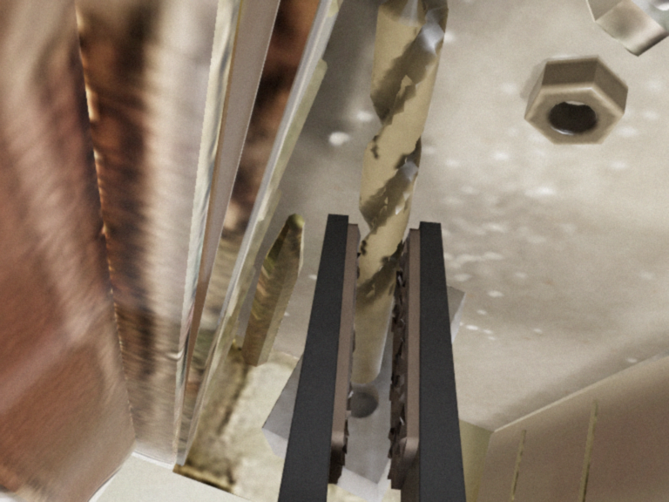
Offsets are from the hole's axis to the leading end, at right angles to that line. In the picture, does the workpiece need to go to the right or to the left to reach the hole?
It needs to go to the left.
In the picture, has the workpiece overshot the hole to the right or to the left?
It has overshot to the right.
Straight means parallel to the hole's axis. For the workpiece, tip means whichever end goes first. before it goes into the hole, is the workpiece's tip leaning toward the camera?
yes
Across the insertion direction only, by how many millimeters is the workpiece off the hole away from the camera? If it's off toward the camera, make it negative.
+6.7 mm
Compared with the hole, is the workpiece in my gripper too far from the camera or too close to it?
It's too far from the camera.
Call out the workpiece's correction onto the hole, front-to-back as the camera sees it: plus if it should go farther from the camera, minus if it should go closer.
-6.7 mm
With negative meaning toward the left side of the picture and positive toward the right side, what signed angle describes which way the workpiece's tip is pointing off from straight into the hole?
-6°
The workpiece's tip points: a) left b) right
a
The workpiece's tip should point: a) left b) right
b
